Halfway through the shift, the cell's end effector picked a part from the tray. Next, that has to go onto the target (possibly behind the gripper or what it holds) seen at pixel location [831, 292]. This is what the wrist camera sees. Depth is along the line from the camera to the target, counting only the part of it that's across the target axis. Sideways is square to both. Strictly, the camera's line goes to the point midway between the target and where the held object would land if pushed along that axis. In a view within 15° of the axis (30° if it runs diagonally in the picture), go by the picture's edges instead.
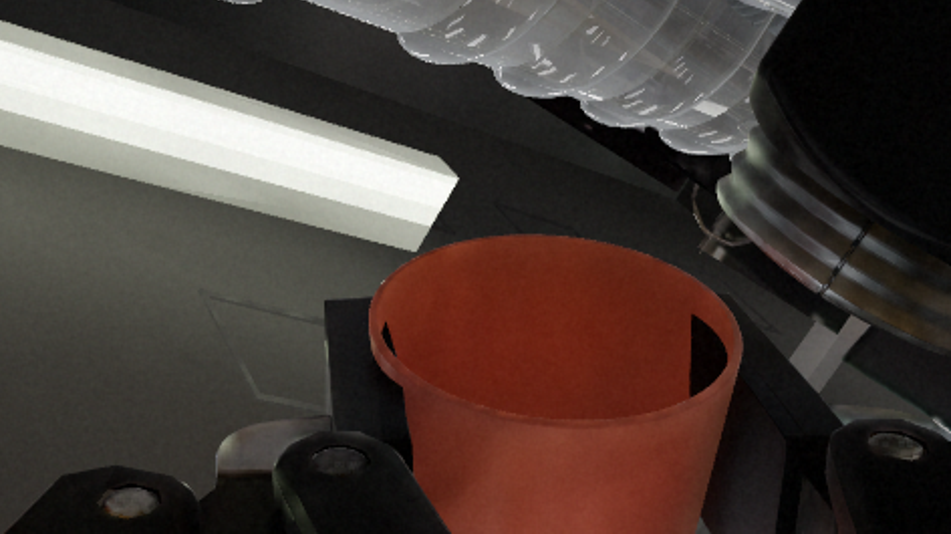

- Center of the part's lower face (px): [552, 314]
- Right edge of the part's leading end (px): [741, 362]
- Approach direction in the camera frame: [0.46, -0.84, -0.30]
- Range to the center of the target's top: 15.5 cm
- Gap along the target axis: 17 mm
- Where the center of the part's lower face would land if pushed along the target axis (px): [634, 186]
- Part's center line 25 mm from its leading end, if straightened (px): [441, 488]
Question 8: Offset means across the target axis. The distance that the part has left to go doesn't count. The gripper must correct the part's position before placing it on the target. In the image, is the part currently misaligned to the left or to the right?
To the left
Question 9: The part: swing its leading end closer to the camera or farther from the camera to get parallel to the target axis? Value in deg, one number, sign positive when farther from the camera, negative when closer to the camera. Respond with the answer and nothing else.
17
